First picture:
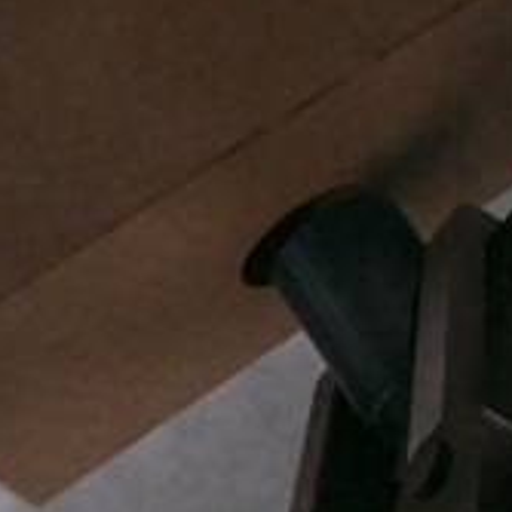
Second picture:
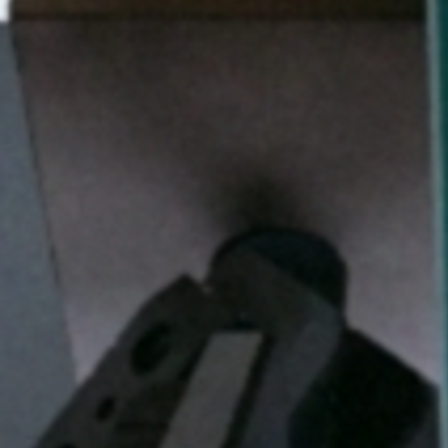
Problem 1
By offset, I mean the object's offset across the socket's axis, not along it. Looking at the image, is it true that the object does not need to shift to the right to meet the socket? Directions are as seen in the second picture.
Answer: Yes

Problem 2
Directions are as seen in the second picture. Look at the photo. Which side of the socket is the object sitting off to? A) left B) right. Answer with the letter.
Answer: B

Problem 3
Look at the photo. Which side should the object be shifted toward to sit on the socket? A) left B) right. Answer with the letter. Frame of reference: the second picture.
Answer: A

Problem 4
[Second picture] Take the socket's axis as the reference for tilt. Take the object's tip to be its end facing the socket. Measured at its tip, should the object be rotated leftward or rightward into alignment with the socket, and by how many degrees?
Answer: Leftward, 5.8°

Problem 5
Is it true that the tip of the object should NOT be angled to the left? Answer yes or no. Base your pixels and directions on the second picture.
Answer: no

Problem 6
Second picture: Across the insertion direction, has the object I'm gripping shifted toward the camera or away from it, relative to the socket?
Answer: It has shifted toward the camera.
